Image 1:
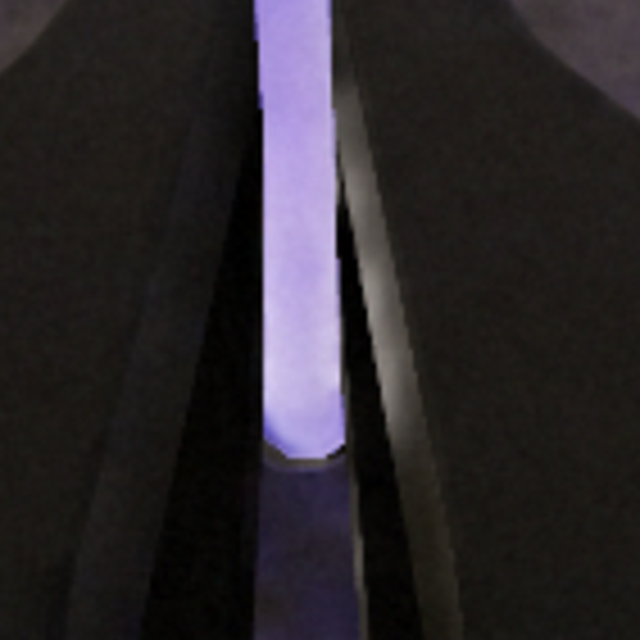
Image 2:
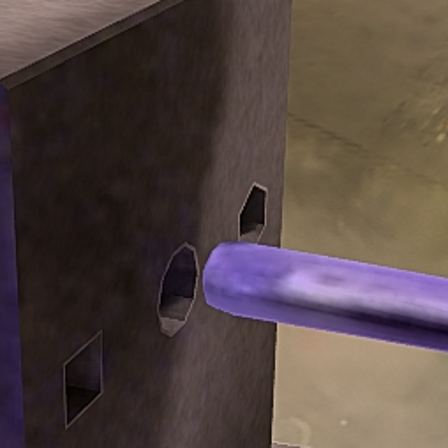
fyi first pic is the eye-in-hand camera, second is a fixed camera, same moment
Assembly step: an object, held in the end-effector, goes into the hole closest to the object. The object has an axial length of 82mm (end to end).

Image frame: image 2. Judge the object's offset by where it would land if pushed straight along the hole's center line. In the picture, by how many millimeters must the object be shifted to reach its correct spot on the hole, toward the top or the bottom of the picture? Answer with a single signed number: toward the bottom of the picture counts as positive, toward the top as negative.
+2 mm
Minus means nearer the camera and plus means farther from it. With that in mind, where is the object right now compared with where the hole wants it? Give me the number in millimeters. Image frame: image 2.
-2 mm
